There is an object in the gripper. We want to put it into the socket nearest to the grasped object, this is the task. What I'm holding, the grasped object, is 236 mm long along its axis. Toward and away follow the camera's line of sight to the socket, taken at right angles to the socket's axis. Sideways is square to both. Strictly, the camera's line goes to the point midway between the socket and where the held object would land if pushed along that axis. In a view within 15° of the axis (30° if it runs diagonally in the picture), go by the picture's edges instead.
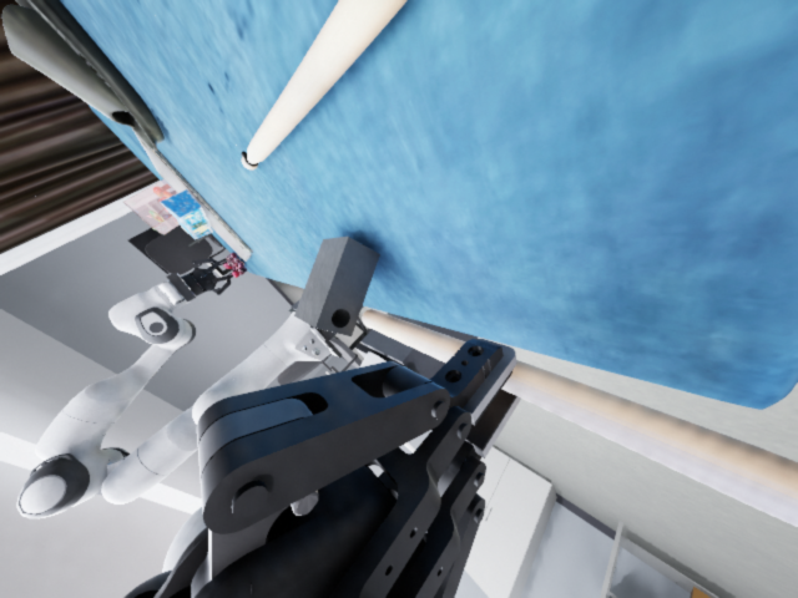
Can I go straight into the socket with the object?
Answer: Not yet. Move the object 8.7 mm down in the image and 19.6 mm closer to the camera. Then push it straight in.
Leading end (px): (367, 316)
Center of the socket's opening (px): (341, 318)
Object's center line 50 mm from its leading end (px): (406, 332)
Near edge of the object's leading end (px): (361, 314)
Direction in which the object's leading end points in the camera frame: [-0.63, -0.16, 0.76]
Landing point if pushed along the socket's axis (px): (364, 315)
